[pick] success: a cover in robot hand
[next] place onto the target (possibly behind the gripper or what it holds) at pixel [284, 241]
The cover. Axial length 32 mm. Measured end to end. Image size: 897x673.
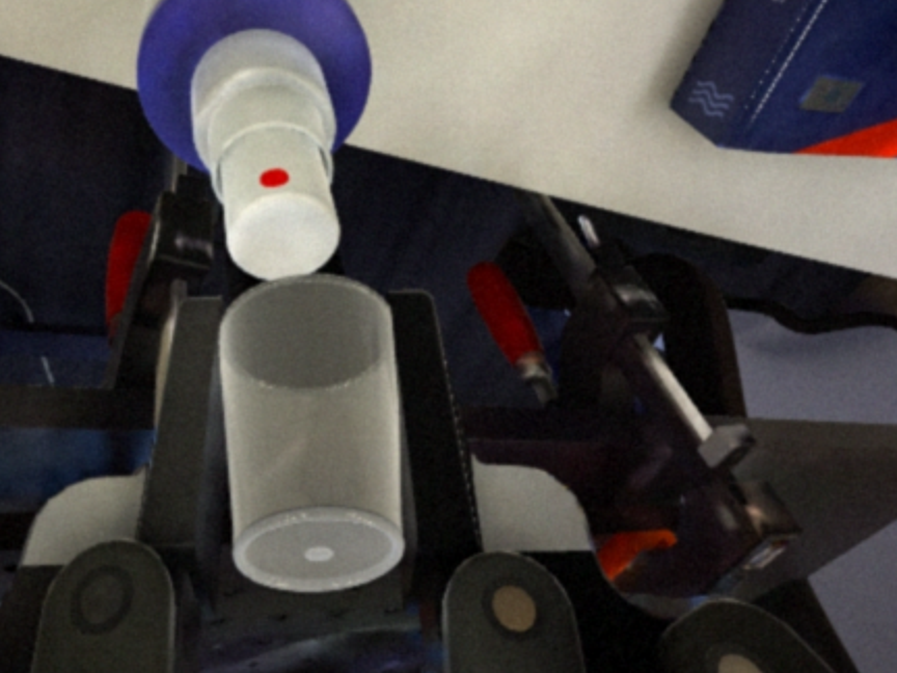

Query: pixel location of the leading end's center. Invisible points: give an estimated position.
(308, 336)

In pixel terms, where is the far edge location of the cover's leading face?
(317, 390)

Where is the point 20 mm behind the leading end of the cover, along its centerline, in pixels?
(314, 461)

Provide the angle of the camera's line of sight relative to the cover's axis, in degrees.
49

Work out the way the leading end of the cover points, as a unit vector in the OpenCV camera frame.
[-0.05, -0.66, 0.75]

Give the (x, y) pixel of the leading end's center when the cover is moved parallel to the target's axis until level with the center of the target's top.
(296, 273)

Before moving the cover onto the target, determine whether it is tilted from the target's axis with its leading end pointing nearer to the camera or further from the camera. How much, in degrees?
0°

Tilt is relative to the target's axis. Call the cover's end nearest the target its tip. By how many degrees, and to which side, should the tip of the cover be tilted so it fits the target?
6° to the left

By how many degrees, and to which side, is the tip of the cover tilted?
6° to the right

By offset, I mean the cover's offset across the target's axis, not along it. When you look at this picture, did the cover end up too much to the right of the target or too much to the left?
right

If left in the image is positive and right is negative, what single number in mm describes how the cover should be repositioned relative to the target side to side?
+1 mm

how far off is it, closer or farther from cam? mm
farther, 7 mm

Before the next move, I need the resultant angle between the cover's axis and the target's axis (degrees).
6
